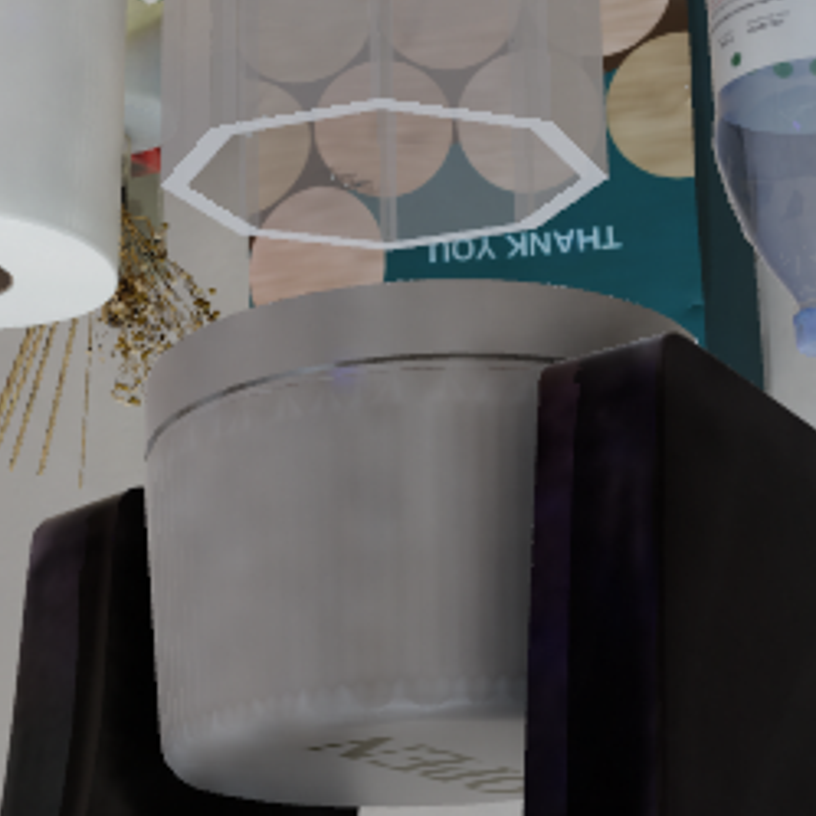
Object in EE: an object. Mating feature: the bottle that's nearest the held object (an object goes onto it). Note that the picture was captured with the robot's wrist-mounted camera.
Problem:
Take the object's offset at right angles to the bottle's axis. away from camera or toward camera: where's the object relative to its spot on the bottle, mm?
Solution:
toward camera, 2.3 mm
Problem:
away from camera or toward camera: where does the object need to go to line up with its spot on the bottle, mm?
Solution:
away from camera, 2.3 mm
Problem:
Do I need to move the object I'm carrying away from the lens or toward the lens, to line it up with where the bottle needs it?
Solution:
I need to move it away from the lens.
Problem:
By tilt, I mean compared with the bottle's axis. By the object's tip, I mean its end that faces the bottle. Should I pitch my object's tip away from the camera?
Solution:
No.
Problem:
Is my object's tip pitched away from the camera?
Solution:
Yes.
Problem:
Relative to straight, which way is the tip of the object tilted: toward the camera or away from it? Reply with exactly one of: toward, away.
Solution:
away
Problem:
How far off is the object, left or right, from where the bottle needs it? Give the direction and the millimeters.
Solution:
2.1 mm right
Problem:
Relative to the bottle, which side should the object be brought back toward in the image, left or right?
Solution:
Left
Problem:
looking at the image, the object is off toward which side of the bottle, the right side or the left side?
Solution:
the right side
